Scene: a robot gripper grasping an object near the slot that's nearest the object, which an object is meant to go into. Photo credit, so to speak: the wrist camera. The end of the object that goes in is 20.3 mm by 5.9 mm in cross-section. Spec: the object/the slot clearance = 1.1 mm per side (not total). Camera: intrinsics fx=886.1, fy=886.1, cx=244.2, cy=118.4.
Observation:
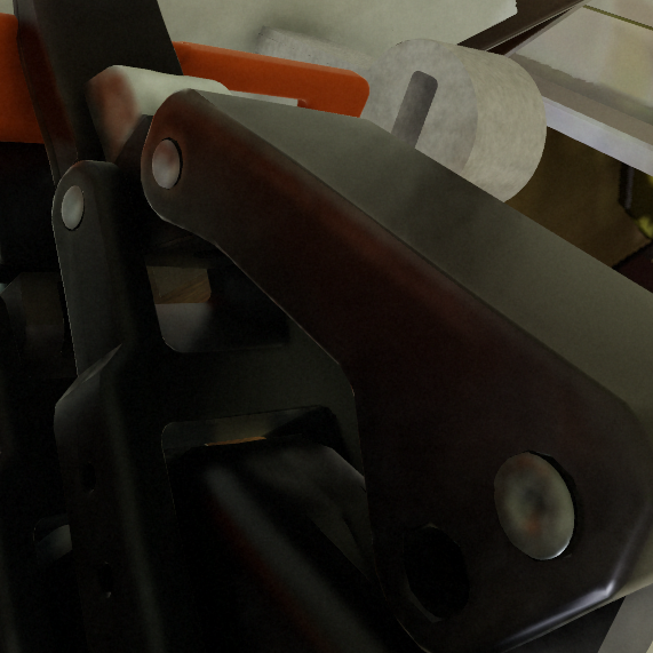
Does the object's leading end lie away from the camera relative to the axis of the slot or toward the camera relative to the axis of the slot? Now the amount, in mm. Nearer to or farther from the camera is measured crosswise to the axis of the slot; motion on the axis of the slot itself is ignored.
3 mm toward
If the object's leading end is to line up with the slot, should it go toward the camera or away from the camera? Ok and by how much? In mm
3 mm away
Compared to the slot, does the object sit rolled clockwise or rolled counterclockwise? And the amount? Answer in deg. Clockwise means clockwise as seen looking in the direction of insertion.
5° clockwise
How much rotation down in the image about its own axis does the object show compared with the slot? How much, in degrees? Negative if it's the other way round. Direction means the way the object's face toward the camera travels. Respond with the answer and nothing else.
5
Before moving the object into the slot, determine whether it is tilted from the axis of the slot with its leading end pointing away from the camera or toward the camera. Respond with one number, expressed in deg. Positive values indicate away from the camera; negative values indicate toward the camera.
3
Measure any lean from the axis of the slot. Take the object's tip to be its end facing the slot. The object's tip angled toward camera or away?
away
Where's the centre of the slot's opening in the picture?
(409, 121)
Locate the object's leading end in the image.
(350, 119)
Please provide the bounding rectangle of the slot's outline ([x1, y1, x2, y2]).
[381, 68, 440, 174]
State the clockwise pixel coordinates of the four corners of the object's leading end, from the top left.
(358, 73), (377, 86), (341, 165), (324, 151)
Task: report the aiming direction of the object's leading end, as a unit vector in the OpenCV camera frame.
[0.75, 0.07, 0.65]
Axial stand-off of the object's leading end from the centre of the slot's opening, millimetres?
21 mm
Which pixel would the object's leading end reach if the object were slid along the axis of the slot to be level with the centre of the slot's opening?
(417, 128)
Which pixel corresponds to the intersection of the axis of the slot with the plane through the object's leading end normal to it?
(342, 112)
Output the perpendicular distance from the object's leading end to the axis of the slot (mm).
3
